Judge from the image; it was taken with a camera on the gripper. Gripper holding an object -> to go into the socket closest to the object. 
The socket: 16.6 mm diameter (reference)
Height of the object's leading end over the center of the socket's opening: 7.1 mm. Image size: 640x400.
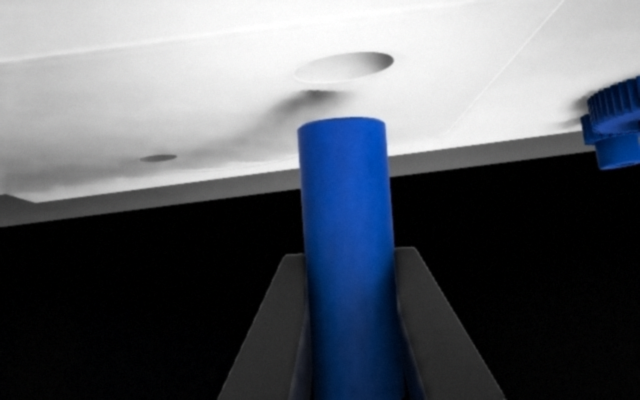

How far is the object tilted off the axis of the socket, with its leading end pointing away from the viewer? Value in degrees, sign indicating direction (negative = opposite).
-2
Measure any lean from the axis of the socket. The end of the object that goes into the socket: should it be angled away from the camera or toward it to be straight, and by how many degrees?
Away from the camera, 2°
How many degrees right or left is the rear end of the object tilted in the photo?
4° left.
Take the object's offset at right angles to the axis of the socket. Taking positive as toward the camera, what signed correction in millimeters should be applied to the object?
+11 mm
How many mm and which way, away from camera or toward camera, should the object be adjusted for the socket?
11 mm toward the camera.
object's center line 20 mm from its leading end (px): (348, 234)
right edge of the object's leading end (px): (385, 121)
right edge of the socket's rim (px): (393, 61)
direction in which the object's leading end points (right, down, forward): [-0.06, -1.00, 0.07]
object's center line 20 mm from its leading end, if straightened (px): (356, 233)
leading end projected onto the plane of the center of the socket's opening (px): (335, 87)
